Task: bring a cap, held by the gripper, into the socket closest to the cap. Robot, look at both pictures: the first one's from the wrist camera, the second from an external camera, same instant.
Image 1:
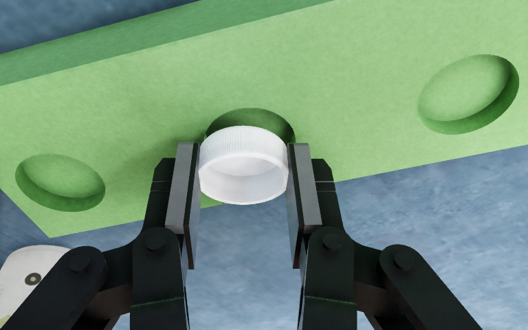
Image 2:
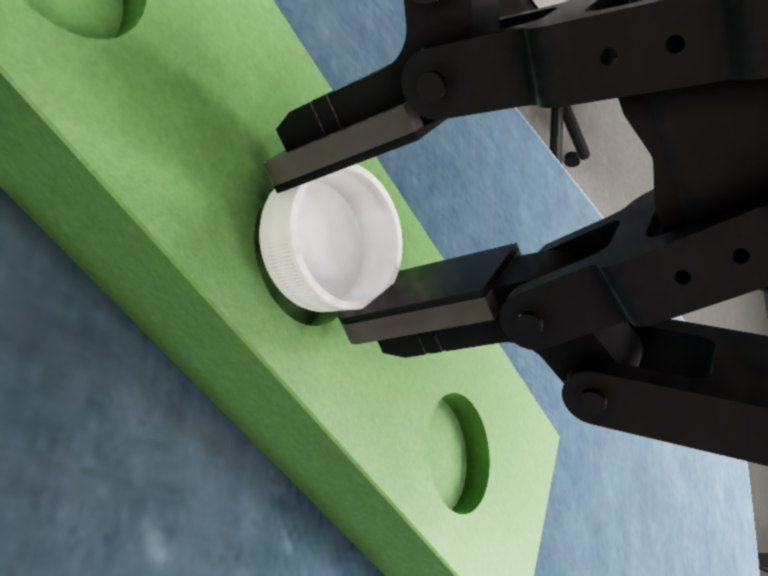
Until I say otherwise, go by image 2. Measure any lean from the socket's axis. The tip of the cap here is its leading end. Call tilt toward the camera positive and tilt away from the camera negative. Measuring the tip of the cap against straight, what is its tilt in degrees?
-11°
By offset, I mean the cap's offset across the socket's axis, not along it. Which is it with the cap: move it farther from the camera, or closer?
Move it farther from the camera, 0.9 mm.
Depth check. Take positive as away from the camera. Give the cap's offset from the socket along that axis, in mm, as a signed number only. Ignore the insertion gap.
-0.9
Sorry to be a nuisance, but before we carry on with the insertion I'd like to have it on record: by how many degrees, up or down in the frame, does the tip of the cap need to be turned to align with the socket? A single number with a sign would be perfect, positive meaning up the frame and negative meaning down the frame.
-3°
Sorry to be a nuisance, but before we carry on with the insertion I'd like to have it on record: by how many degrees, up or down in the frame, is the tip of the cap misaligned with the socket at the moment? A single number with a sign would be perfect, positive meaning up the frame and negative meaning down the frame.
+3°
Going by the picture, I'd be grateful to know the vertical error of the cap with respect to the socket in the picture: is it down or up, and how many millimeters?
Up, 2.2 mm
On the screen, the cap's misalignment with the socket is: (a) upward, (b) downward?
(a) upward
